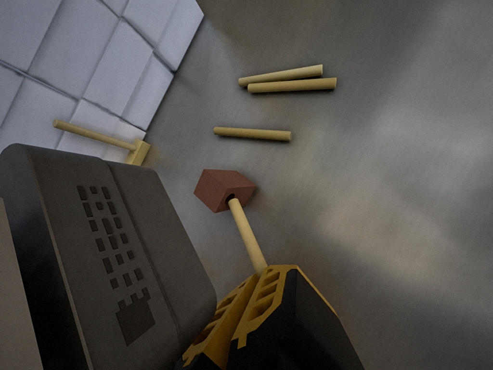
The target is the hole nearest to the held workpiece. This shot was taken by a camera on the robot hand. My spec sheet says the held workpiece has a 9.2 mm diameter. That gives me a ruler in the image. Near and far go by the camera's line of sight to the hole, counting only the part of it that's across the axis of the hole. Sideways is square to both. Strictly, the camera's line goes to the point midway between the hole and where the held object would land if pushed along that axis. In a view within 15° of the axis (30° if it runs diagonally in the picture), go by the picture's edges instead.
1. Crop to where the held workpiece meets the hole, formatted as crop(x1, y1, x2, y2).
crop(200, 150, 300, 250)
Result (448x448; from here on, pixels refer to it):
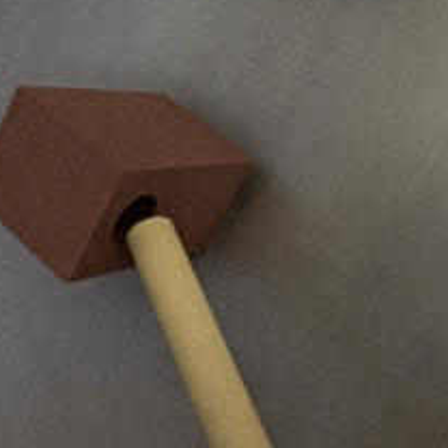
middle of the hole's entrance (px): x=134, y=220
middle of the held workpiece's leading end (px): x=148, y=229
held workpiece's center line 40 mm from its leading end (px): x=233, y=429
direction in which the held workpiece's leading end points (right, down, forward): [-0.38, -0.77, 0.52]
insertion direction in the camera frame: [-0.72, -0.54, 0.43]
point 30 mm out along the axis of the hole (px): x=252, y=319
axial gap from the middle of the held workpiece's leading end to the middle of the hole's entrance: 3.6 mm
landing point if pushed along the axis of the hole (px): x=135, y=218
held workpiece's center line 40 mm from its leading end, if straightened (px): x=313, y=369
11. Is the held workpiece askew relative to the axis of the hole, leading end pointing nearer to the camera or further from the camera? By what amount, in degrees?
further, 5 deg
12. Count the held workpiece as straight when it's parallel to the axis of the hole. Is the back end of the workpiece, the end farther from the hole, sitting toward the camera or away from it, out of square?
Toward the camera
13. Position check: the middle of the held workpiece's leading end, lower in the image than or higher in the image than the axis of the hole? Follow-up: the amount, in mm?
higher, 0.3 mm
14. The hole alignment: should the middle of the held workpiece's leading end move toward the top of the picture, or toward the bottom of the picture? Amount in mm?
down, 0.3 mm
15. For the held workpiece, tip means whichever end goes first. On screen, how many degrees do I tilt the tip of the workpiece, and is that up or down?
23°, down
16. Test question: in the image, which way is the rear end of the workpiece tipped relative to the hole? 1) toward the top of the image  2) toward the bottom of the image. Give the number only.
2
